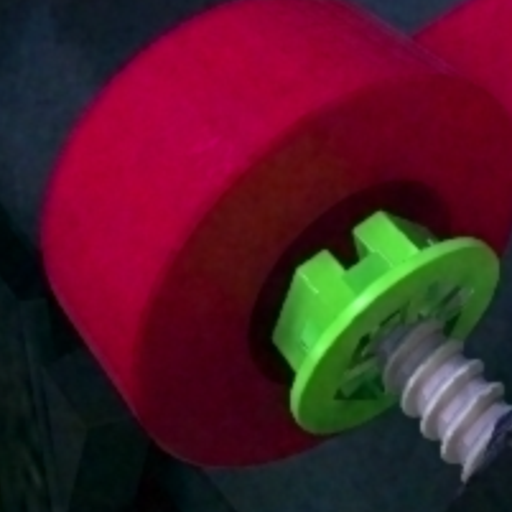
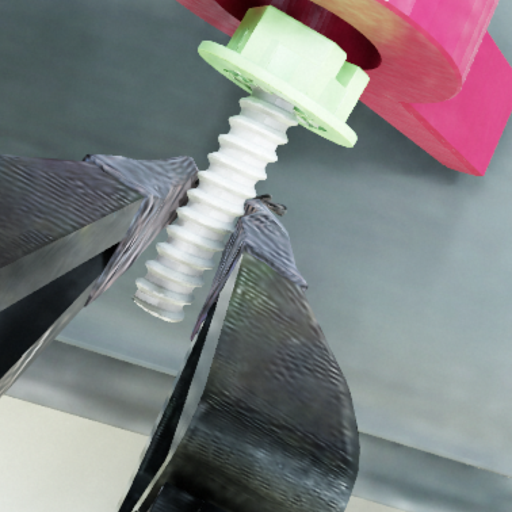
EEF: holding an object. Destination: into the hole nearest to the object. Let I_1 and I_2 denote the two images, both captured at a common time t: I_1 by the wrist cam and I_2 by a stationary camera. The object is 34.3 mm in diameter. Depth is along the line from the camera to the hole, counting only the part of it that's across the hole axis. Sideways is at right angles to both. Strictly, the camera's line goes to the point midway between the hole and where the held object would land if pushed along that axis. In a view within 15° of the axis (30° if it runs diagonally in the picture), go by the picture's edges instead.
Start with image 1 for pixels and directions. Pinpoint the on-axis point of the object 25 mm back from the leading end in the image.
(464, 410)
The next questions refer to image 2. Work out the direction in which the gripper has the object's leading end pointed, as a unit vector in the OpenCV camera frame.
[0.52, -0.85, -0.09]
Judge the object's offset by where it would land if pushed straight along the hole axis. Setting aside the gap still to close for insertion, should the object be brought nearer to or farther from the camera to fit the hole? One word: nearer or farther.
farther
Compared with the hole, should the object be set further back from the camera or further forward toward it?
Further back
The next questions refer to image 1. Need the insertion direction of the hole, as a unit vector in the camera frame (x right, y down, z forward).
[-0.65, -0.51, 0.56]
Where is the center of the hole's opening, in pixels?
(357, 286)
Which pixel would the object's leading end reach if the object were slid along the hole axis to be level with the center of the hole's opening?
(336, 266)
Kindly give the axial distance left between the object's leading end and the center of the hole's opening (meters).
0.0032 m
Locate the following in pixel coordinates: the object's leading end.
(349, 279)
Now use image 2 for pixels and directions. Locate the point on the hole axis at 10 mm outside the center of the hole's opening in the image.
(274, 72)
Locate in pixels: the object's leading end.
(310, 41)
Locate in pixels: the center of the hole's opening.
(293, 25)
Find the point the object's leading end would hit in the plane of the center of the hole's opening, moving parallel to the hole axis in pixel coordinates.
(316, 26)
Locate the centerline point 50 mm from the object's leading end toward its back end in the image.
(178, 267)
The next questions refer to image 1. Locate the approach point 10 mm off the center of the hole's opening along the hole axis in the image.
(399, 326)
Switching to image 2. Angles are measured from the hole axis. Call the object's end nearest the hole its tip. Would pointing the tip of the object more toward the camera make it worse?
Yes
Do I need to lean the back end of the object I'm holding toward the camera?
Yes.
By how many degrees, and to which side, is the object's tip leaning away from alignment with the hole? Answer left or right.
8 degrees, right
